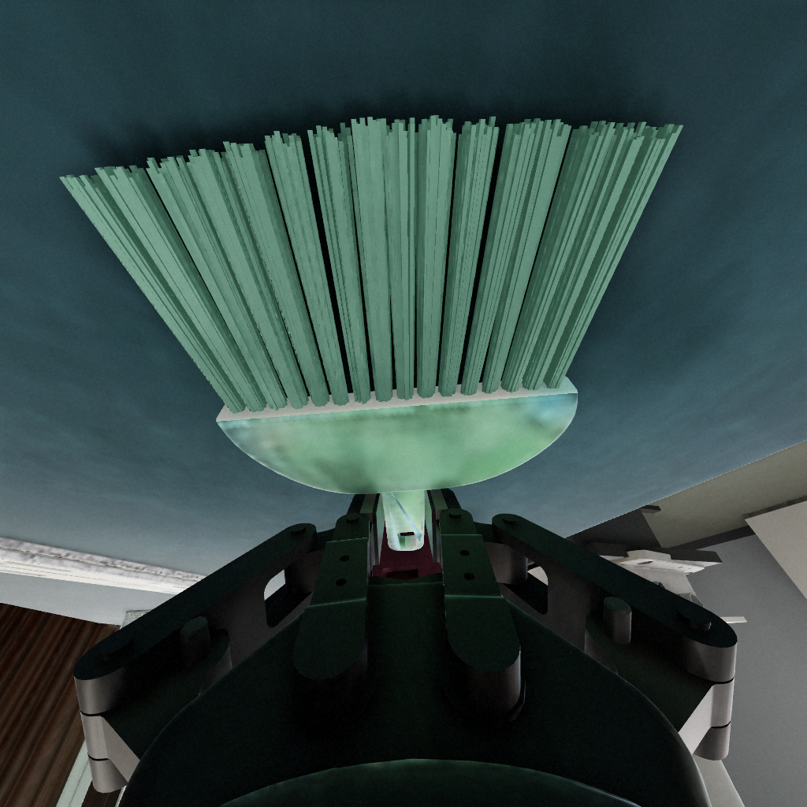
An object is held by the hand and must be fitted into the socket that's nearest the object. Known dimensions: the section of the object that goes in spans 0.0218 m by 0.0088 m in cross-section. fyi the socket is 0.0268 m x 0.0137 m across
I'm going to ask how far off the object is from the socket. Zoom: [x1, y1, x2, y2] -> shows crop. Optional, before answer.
[330, 450, 480, 600]
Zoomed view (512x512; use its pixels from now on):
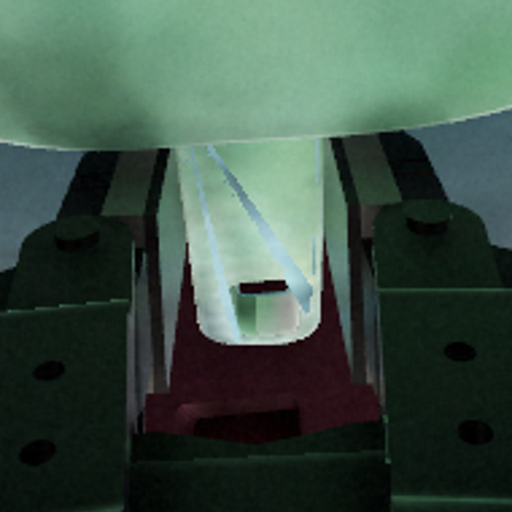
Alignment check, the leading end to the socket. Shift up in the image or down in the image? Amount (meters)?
0.0123 m down
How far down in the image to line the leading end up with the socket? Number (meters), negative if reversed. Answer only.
+0.0123
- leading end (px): (261, 322)
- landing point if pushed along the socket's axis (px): (296, 367)
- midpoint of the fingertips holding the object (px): (252, 185)
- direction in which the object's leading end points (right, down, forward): [0.03, 0.74, 0.67]
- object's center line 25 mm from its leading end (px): (259, 261)
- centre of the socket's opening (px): (237, 436)
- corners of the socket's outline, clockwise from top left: (175, 405), (298, 392), (303, 469), (175, 480)
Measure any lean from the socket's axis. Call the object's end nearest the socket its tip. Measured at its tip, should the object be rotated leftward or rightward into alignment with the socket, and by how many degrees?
Rightward, 10.8°
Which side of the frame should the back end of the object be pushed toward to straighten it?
Left
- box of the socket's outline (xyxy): [175, 392, 303, 480]
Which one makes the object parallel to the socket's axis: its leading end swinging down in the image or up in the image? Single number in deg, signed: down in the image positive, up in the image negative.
-7.8
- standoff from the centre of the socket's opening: 0.0355 m
